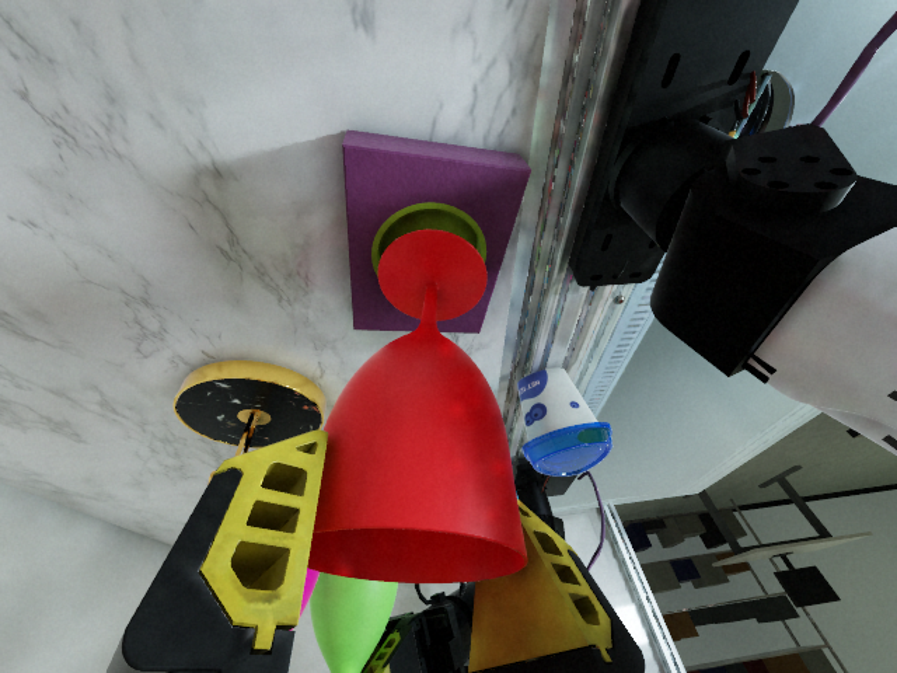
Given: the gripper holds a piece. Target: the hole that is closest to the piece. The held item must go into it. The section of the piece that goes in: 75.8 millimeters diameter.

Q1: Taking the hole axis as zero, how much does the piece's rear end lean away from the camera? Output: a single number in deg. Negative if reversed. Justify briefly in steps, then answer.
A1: Leading end at (432, 279)
50 mm back along its center line: (427, 329)
If it were straight, that would be at (439, 329)
The difference has a component of 1.5 px toward the camera
At about 1.19 px/mm, that's 1.5 / 1.19 = 1.3 mm
Its rear end leans asin(1.3 / 50) = 1° that way, so its leading end points away from the camera
Answer: -1

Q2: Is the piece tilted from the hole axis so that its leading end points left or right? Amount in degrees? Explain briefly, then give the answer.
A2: Leading end at (432, 279)
50 mm back along its center line: (427, 329)
If it were straight, that would be at (439, 329)
The difference has a component of 11.9 px left
At about 1.68 px/mm, that's 11.9 / 1.68 = 7.1 mm
Its rear end leans asin(7.1 / 50) = 8° that way, so its leading end points right
Answer: 8 deg right

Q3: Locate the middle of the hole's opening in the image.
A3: (430, 258)

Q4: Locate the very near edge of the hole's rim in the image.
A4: (423, 209)

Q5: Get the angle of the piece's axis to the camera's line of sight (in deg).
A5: 36

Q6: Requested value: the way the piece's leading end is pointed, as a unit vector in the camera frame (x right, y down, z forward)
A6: [0.03, -0.71, 0.70]

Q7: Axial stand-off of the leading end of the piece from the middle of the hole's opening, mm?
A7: 27.3 mm

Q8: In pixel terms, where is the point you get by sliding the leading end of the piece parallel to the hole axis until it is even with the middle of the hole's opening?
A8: (429, 257)
